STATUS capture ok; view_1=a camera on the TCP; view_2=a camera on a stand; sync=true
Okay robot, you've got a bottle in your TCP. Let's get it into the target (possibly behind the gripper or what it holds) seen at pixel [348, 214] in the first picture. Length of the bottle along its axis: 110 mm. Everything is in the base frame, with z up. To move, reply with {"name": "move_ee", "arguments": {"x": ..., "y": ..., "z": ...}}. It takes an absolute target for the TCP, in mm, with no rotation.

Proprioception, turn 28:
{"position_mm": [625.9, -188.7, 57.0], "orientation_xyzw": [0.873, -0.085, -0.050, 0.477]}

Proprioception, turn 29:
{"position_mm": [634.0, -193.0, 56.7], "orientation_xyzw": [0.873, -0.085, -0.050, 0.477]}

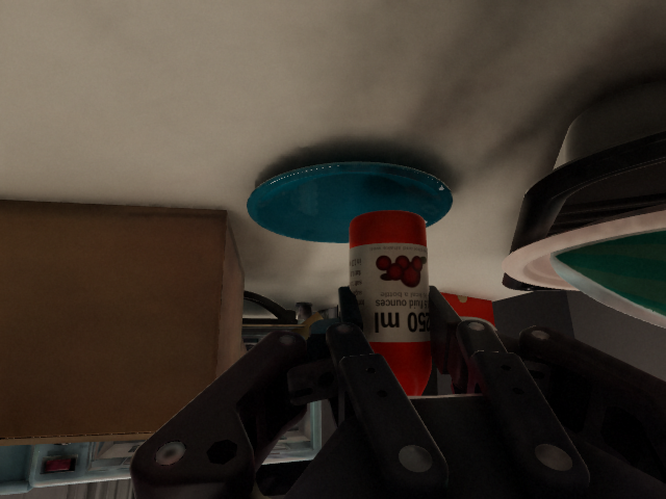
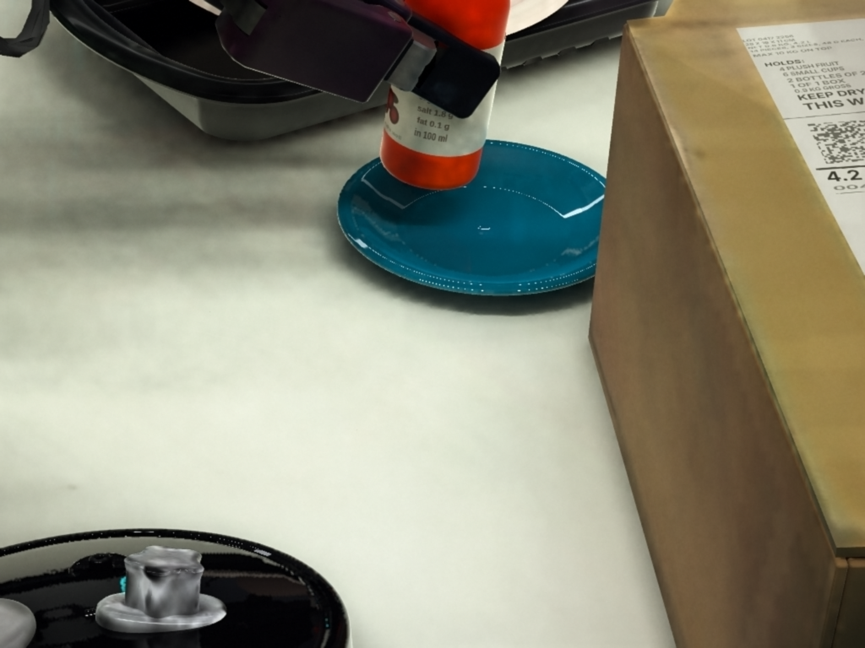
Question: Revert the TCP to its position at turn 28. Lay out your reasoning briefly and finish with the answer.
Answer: Now at [634.0, -193.0, 56.7]
Move by [-8.1, 4.3, 0.3]
x: 634.0 - 8.1 = 625.9
y: -193.0 + 4.3 = -188.7
z: 56.7 + 0.3 = 57.0
Answer: {"name": "move_ee", "arguments": {"x": 625.9, "y": -188.7, "z": 57.0}}

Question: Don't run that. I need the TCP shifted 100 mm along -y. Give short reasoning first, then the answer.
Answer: Now at [634.0, -193.0, 56.7]
Move by [0.0, -100.0, 0.0]
x: 634.0 + 0.0 = 634.0
y: -193.0 - 100.0 = -293.0
z: 56.7 + 0.0 = 56.7
Answer: {"name": "move_ee", "arguments": {"x": 634.0, "y": -293.0, "z": 56.7}}

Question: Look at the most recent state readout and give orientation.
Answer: [0.873, -0.085, -0.050, 0.477]
